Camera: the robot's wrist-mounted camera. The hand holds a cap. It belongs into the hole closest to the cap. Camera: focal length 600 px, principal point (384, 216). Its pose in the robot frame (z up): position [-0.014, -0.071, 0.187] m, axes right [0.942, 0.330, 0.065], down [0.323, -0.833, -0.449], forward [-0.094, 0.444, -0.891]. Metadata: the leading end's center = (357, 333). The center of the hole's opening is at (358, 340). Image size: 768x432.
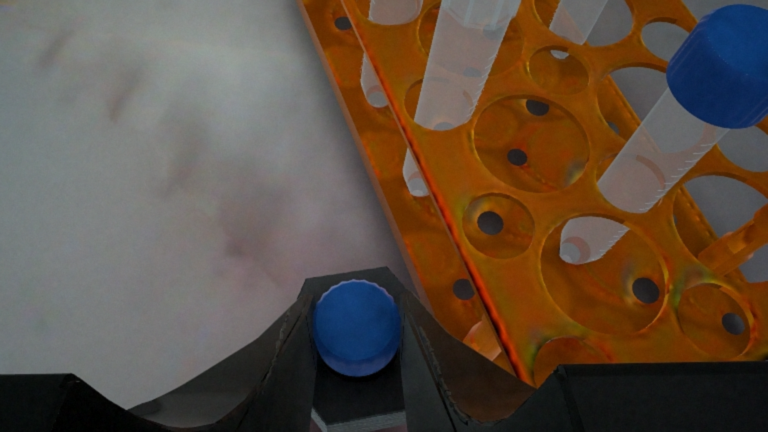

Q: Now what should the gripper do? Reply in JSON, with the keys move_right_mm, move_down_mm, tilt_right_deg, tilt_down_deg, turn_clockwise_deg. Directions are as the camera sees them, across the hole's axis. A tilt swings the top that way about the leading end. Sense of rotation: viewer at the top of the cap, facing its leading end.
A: {"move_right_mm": 0.5, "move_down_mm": -0.8, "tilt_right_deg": 3, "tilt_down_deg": -1, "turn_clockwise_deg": 0}

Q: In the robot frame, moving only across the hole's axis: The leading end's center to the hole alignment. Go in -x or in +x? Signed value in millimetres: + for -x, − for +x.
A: -0.2

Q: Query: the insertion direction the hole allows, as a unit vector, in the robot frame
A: [0.00, 0.00, -1.00]

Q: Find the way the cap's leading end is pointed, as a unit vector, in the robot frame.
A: [0.05, 0.04, -1.00]
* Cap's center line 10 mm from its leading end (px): (356, 322)
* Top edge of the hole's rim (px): (359, 300)
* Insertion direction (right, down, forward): [-0.06, 0.45, 0.89]
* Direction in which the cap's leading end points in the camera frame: [-0.01, 0.43, 0.90]
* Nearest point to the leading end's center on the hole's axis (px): (359, 330)
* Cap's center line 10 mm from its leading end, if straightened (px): (358, 321)
